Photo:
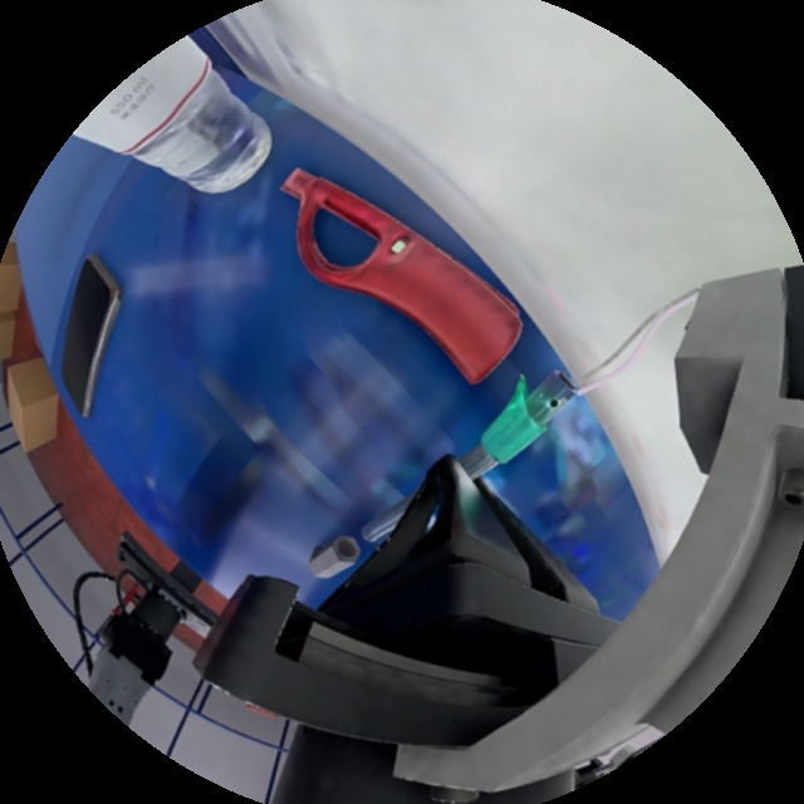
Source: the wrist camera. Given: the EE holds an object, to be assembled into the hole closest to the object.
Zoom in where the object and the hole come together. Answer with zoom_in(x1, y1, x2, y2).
zoom_in(280, 480, 410, 610)
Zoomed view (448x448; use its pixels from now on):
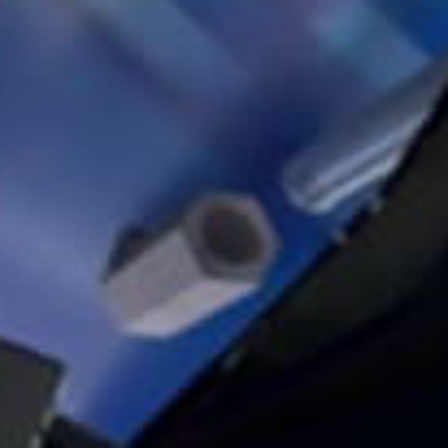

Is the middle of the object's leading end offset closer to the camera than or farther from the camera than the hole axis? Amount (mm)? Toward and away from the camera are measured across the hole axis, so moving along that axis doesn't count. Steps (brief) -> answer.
Leading end at [304, 187], hole at [231, 237]
Gap along the axis ≈ 21.3 mm
Pushed straight in, it lands at [249, 226]
Its miss has a component of 20.8 px farther from the camera
Scale that way ≈ 4.55 px/mm
Offset = 20.8 / 4.55 = 4.6 mm
Answer: Farther, 4.6 mm

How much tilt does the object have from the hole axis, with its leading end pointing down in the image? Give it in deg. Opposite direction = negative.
-2
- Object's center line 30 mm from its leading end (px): [401, 125]
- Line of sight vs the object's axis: 34°
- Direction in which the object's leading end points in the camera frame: [-0.55, 0.63, 0.55]
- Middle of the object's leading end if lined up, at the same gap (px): [285, 199]
